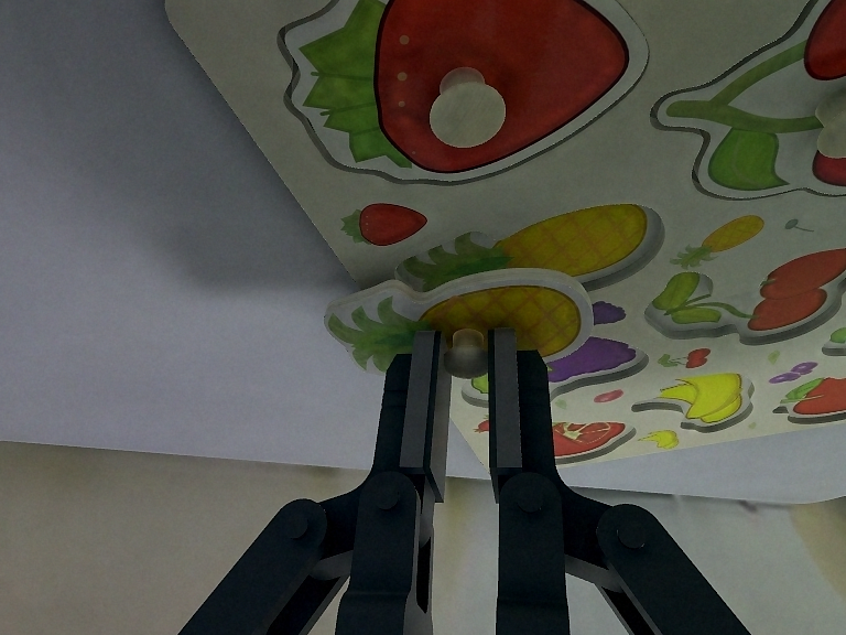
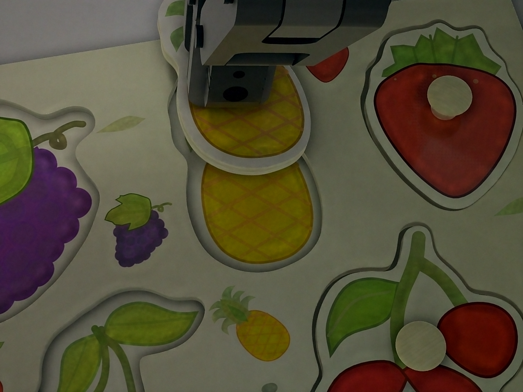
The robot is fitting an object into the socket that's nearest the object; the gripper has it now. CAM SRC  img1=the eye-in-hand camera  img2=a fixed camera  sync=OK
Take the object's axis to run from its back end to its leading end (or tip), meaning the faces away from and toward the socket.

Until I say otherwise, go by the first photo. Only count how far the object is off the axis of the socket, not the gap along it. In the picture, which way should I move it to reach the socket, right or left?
right
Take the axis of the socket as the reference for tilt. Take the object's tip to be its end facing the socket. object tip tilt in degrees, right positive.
7
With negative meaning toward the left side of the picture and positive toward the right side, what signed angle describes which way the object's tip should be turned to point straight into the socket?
-7°
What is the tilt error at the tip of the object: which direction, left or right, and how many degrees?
Right, 7°
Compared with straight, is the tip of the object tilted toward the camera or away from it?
The tip is tilted 8° away from the camera.
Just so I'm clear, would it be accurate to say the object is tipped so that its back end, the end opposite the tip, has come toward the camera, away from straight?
Yes
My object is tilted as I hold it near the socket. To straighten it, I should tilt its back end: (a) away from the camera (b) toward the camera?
a
